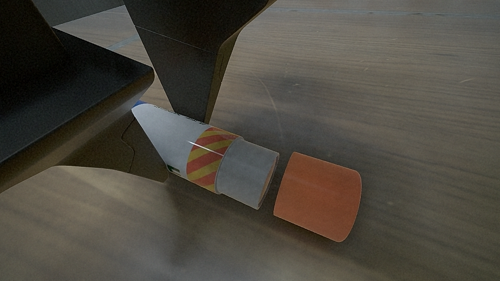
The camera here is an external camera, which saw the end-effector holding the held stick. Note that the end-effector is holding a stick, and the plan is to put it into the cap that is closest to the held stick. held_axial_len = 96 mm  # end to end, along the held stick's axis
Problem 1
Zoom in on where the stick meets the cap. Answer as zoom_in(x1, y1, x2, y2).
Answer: zoom_in(90, 21, 350, 281)
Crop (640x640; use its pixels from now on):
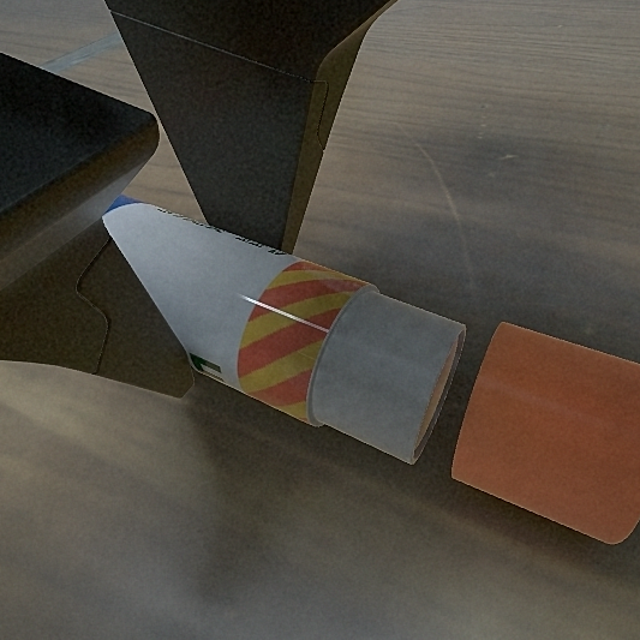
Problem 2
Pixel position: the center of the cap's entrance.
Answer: (479, 397)
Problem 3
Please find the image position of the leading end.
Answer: (440, 393)
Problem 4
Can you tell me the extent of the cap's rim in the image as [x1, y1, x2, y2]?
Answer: [453, 326, 501, 472]
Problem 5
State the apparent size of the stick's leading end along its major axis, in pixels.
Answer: 149
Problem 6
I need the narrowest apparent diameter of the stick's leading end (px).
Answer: 15
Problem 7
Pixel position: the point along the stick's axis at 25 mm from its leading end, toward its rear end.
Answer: (313, 340)
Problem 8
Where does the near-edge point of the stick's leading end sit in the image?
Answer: (432, 391)
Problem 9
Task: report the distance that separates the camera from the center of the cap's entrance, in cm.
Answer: 7.9 cm
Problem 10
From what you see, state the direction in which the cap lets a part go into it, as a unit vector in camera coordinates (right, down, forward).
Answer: [0.90, 0.27, -0.33]
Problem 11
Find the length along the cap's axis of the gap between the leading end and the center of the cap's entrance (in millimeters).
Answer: 5.9
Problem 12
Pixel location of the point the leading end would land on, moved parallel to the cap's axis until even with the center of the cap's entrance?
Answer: (474, 406)
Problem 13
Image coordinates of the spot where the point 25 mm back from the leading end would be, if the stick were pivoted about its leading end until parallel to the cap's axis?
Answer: (315, 347)
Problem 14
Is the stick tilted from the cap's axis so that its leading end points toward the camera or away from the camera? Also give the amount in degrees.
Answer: 4 degrees away
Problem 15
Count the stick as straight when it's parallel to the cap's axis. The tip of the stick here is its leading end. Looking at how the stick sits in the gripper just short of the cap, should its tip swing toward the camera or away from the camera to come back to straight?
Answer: Its tip should swing 4° toward the camera.
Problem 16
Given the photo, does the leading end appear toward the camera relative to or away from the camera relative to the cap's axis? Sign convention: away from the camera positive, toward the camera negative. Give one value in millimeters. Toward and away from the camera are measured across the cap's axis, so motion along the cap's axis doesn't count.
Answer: -3.0
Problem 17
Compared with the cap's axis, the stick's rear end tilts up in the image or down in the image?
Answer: up
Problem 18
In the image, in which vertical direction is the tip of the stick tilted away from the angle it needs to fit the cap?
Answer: Down
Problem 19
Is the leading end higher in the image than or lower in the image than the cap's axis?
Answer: lower
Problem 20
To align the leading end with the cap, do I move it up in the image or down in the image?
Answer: up
